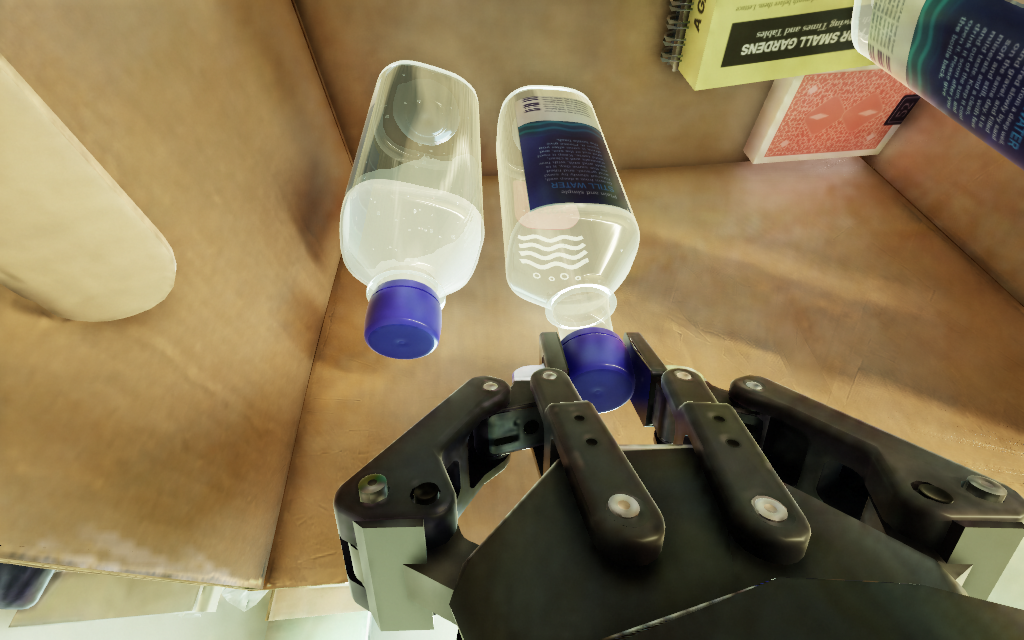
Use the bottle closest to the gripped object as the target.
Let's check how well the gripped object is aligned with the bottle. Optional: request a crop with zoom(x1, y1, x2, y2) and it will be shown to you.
zoom(510, 300, 650, 440)
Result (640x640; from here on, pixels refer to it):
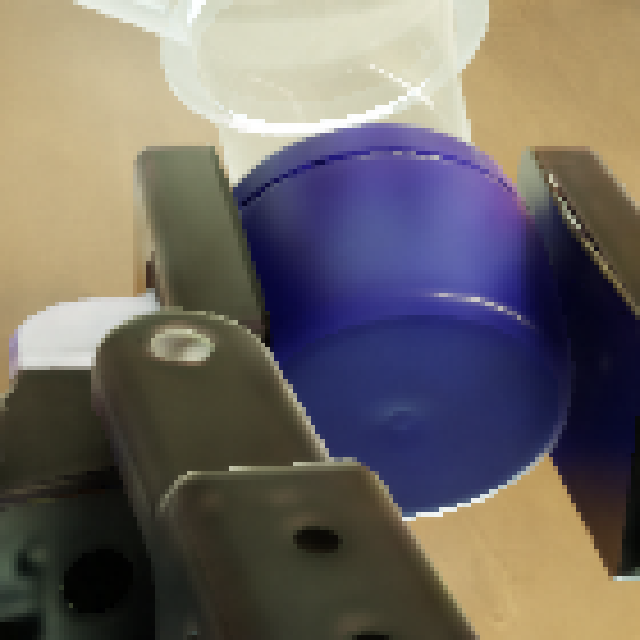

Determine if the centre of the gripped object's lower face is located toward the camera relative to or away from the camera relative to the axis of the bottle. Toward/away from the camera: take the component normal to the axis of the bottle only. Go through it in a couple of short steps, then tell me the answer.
Leading end at (362,235), bottle at (356,190)
Gap along the axis ≈ 8.7 mm
Pushed straight on, it lands at (345,156)
Its miss has a component of 35.1 px toward the camera
Scale that way ≈ 5.63 px/mm
Offset = 35.1 / 5.63 = 6.2 mm
Answer: toward

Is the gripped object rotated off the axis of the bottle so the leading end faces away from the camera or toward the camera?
away

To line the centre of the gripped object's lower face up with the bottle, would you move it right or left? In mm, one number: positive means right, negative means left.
0.3

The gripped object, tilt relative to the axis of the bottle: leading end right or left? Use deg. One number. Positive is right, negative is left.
0
